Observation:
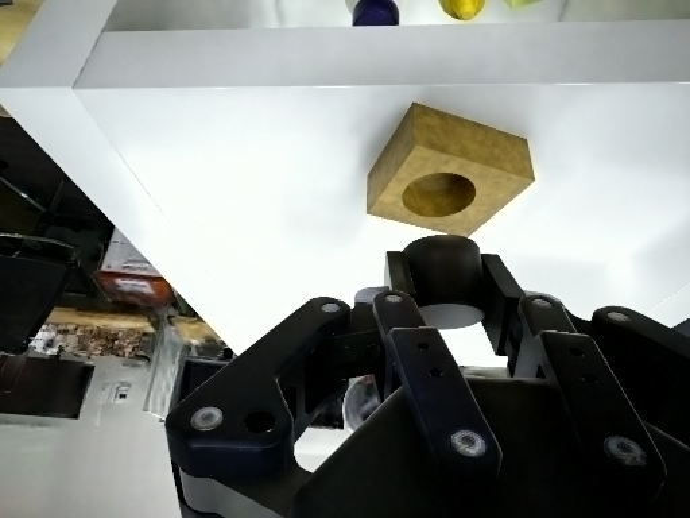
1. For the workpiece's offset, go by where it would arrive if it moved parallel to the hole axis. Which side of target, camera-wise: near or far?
Near.
